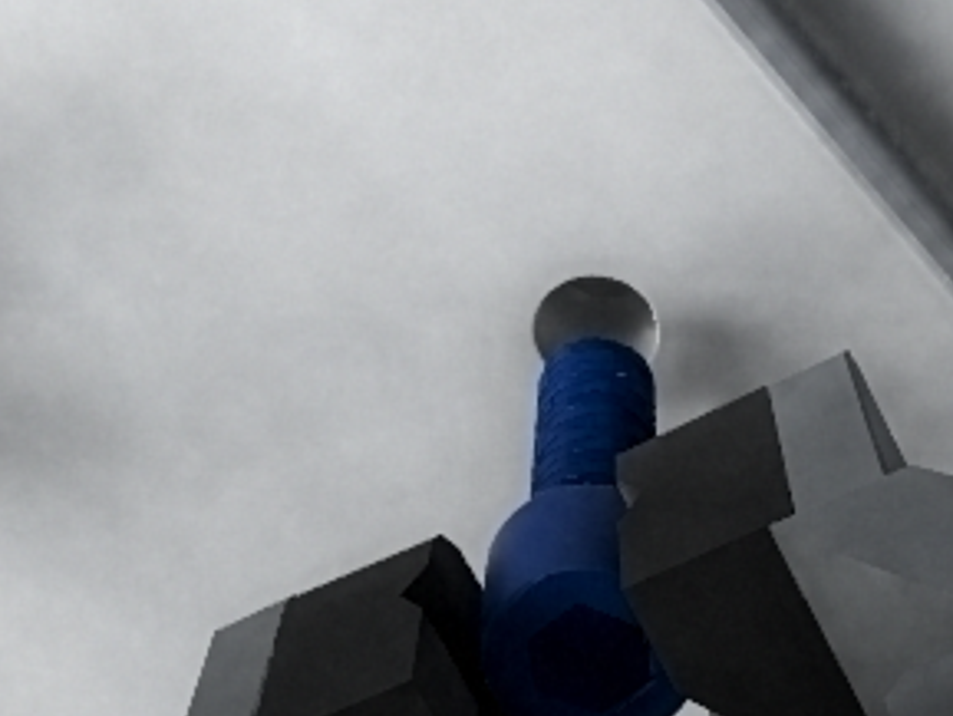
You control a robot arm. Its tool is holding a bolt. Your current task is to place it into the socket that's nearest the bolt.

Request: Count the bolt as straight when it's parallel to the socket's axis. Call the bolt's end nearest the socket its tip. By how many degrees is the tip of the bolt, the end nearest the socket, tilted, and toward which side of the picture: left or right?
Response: 3° to the left
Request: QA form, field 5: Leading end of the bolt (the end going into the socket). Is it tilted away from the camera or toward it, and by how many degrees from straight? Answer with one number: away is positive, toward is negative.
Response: -2°
